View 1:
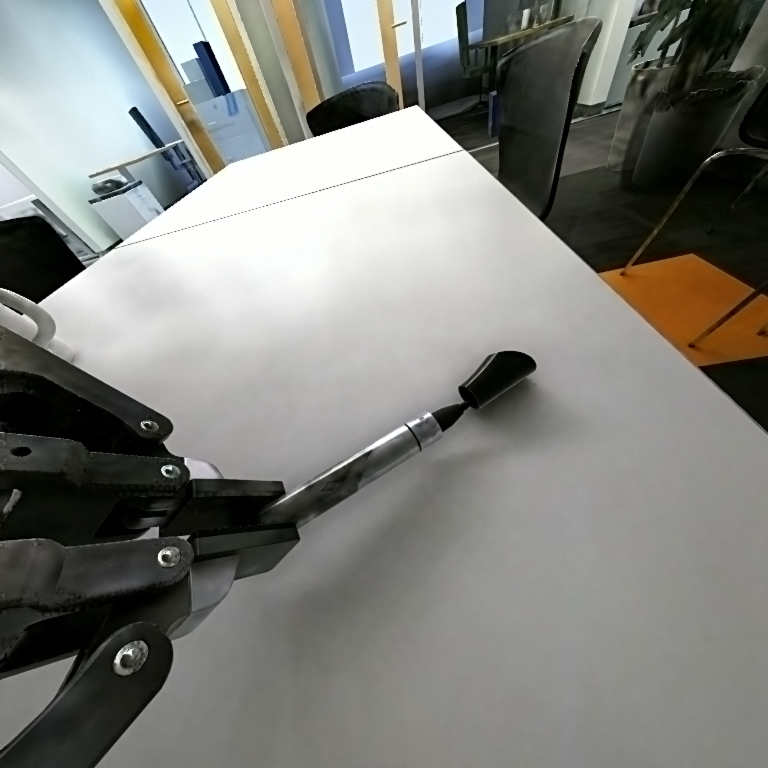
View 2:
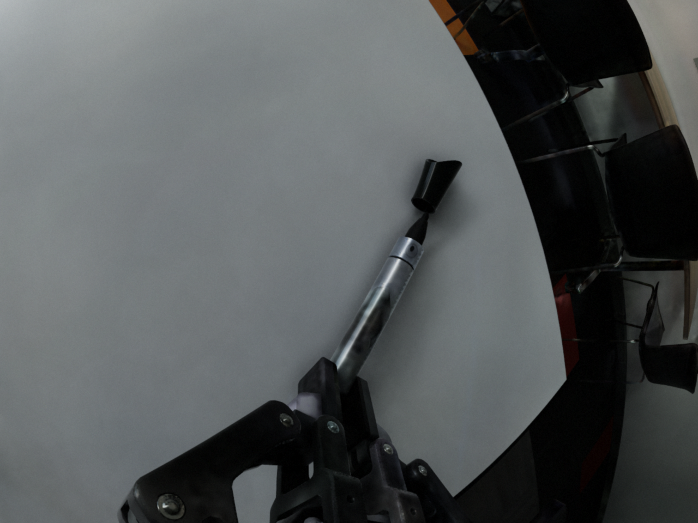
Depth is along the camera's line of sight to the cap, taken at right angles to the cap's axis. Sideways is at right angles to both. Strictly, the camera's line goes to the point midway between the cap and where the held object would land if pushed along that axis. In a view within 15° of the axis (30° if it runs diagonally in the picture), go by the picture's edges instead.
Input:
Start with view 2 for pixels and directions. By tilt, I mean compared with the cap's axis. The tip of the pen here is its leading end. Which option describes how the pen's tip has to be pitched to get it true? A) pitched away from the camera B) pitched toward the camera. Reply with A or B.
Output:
B

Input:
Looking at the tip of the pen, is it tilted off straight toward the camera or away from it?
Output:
Away

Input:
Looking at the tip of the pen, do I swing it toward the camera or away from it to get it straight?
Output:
Toward

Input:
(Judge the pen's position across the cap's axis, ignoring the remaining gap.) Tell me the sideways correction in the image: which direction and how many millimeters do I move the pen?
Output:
Left, 4 mm

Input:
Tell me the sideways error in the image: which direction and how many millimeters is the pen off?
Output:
Right, 4 mm

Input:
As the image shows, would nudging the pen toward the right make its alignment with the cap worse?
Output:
Yes
